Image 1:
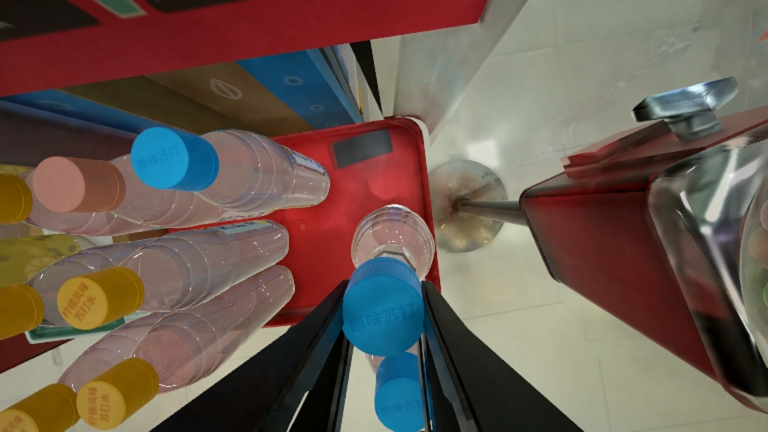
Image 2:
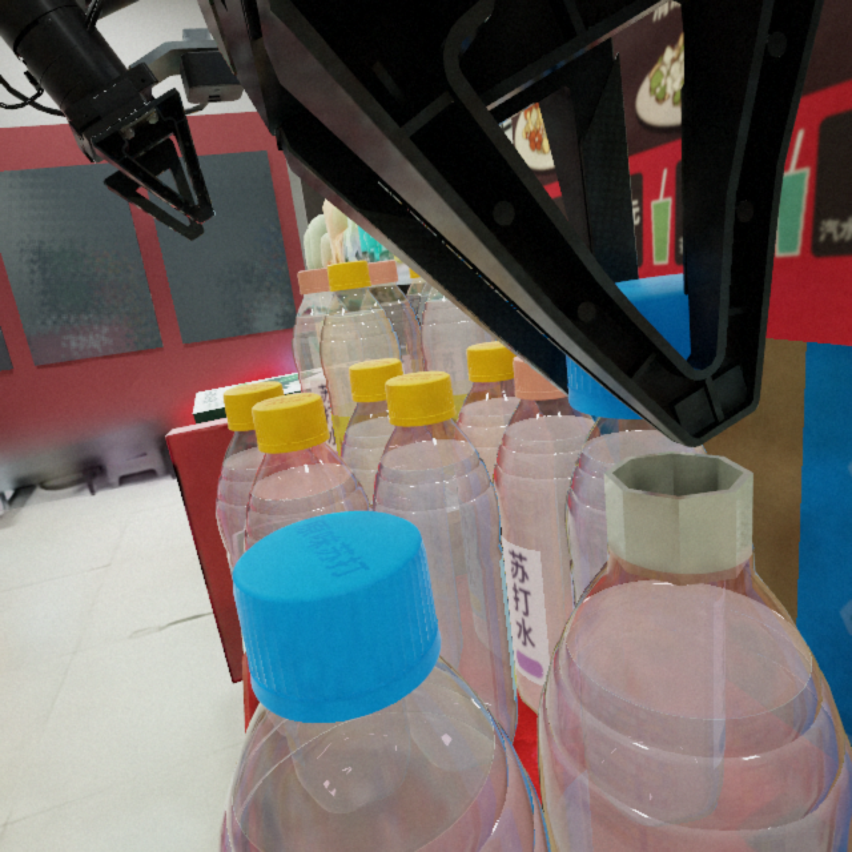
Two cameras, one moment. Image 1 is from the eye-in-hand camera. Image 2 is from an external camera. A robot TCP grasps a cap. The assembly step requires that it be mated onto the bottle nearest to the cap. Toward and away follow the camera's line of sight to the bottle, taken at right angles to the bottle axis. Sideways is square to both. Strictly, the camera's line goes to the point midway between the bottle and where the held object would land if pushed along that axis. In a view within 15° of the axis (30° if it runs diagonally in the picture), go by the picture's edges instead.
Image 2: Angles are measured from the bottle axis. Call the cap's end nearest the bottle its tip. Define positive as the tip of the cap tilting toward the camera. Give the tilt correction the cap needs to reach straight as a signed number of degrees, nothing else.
2
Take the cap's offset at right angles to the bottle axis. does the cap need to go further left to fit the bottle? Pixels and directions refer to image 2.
no
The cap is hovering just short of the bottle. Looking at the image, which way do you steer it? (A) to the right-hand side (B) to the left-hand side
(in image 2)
A
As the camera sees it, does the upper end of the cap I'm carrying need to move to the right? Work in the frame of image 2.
Yes
